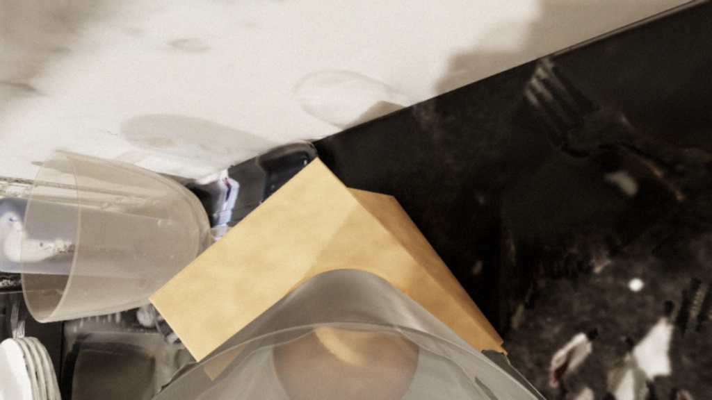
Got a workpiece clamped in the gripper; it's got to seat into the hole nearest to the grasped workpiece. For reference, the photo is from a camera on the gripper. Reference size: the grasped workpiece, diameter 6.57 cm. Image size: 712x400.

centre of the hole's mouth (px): (347, 346)
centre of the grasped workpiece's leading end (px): (346, 347)
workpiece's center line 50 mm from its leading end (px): (345, 380)
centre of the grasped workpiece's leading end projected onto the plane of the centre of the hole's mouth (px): (346, 346)
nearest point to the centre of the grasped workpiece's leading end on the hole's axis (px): (346, 347)
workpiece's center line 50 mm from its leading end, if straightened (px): (343, 353)

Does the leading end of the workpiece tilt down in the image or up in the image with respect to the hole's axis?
up

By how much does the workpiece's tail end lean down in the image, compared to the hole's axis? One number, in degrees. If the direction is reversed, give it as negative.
9

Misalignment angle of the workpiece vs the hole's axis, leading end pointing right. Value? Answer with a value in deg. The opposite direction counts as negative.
-1

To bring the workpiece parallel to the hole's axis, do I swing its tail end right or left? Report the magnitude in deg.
left, 1°
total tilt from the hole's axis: 9°
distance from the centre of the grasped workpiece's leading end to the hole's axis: 0 mm
